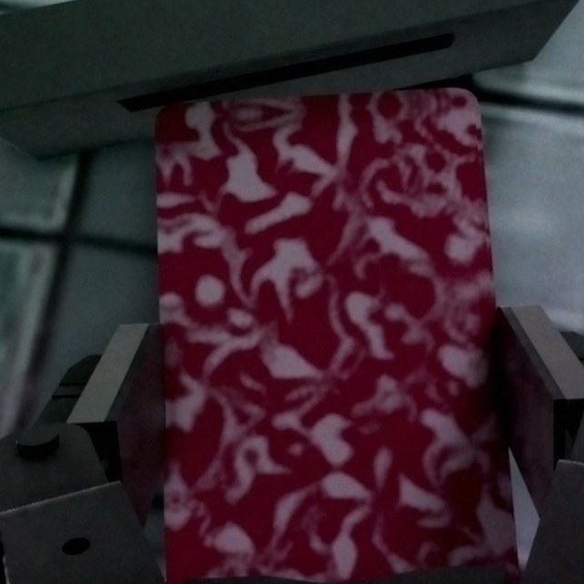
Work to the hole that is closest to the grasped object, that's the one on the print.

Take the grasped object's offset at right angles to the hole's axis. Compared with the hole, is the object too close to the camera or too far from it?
Too close
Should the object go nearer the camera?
No
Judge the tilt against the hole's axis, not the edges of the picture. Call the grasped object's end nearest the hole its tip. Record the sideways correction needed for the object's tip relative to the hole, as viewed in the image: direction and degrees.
Left, 9°
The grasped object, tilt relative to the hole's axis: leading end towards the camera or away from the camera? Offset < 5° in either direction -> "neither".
neither
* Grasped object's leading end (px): (317, 97)
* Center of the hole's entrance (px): (288, 73)
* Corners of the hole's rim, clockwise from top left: (115, 100), (458, 31), (451, 47), (126, 113)
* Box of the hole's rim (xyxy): [115, 31, 458, 113]
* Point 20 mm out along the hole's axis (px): (310, 177)
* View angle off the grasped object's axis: 76°
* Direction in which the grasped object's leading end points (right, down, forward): [-0.05, -0.98, 0.18]
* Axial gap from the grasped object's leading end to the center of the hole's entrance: 6 mm
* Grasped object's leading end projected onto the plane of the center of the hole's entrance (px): (310, 66)
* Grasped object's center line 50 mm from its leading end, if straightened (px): (376, 373)
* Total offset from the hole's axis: 4 mm
